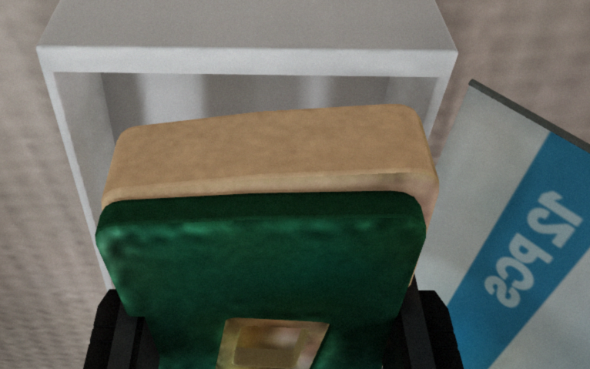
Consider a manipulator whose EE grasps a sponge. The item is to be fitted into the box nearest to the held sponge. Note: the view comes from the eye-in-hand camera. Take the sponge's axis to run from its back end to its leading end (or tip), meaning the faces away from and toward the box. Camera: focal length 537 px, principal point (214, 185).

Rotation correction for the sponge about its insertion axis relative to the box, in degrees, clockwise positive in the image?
+5.5

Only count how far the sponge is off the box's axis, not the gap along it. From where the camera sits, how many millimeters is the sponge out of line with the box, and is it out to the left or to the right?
8 mm, to the right

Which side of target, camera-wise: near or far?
Near.

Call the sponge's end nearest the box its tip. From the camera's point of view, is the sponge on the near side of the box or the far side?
The near side.

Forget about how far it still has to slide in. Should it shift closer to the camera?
No
